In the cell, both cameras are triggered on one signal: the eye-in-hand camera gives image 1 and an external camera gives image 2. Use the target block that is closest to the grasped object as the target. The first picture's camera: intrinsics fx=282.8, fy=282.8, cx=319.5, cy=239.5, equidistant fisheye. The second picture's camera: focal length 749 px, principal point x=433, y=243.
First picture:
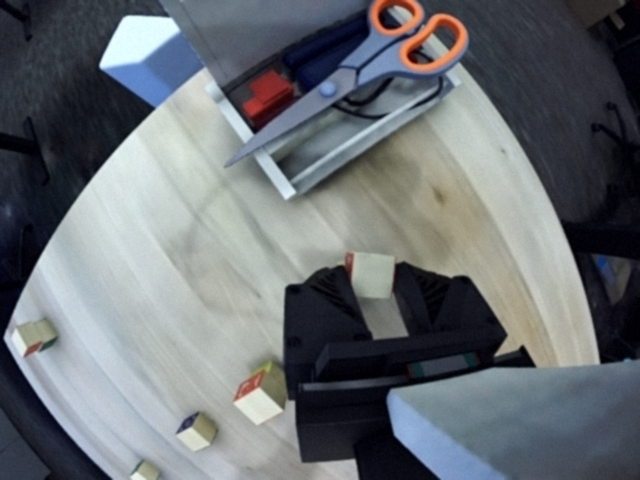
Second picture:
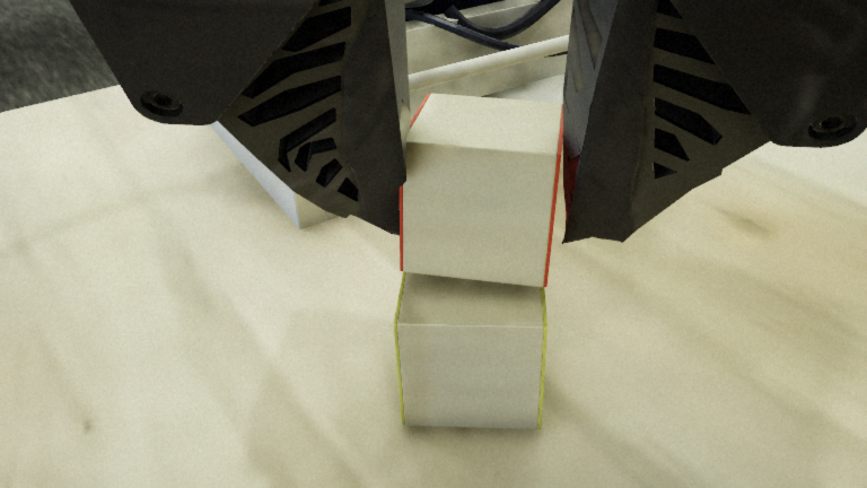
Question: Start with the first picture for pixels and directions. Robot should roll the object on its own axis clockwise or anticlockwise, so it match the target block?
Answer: anticlockwise

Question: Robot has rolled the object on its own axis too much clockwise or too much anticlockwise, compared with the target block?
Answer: clockwise

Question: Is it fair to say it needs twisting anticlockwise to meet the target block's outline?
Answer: Yes

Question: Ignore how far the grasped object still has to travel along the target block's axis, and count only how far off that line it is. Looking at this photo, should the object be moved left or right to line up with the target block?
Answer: It should be moved left.

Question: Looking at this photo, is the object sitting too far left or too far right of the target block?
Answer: It's sitting too far right.

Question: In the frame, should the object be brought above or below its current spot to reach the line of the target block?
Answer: Below

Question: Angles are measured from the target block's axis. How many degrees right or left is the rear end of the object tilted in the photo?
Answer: 2.6° right.

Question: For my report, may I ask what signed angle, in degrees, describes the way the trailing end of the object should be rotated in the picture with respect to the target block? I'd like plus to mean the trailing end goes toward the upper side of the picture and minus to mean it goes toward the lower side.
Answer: -4.1°

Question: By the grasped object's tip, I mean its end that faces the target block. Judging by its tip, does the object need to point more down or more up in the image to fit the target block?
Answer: up

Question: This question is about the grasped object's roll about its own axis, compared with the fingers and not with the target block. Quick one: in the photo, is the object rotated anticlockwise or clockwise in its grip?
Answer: It's rotated clockwise in its grip.

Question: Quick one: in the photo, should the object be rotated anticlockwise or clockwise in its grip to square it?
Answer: It should be rotated anticlockwise in its grip.
